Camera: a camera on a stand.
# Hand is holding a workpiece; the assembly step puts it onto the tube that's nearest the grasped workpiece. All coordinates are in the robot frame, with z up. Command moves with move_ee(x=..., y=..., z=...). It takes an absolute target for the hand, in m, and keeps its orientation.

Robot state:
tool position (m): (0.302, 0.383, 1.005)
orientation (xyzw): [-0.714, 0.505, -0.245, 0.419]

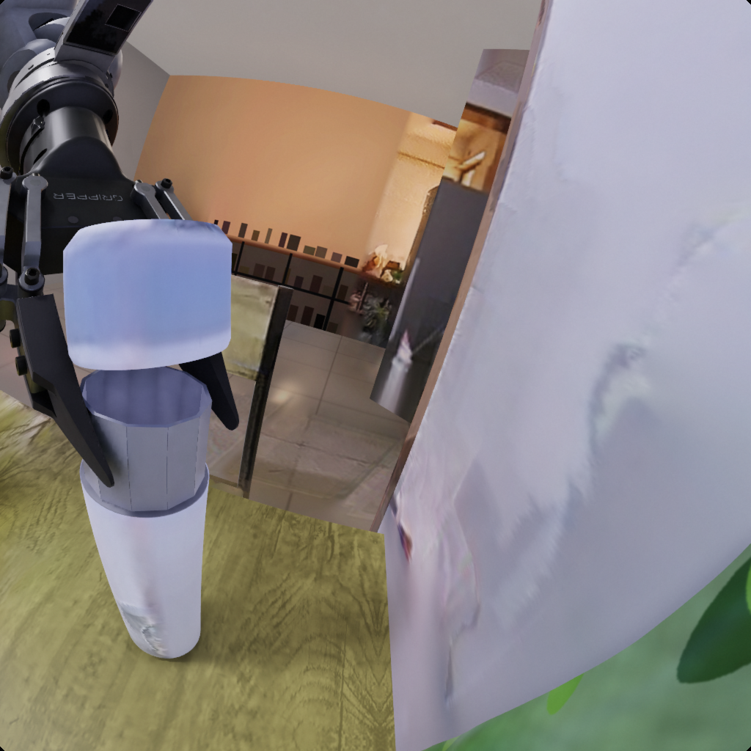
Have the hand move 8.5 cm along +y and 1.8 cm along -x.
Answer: move_ee(x=0.284, y=0.468, z=1.005)
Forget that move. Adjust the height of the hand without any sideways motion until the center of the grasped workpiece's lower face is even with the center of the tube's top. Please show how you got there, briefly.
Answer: Now at (0.302, 0.383, 1.005)
Move by (0.000, 0.000, -0.015)
x: 0.302 + 0.000 = 0.302
y: 0.383 + 0.000 = 0.383
z: 1.005 - 0.015 = 0.990
Answer: move_ee(x=0.302, y=0.383, z=0.990)
